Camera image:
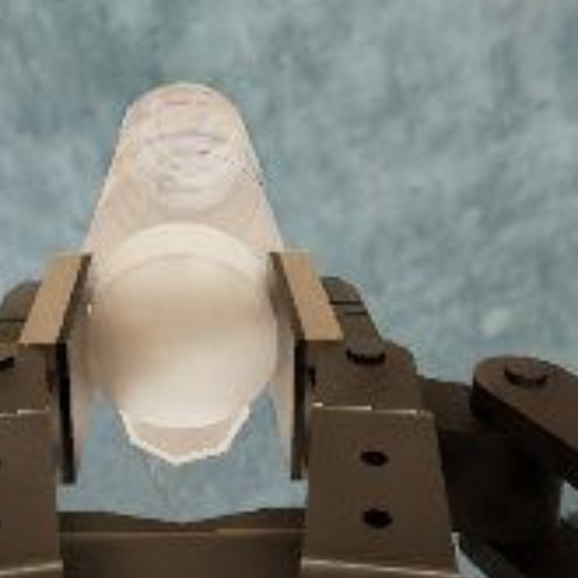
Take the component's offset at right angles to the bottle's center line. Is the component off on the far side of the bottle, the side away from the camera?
No
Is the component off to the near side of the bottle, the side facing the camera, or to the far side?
near
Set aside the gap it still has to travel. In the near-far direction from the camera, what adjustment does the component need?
Move it farther from the camera.
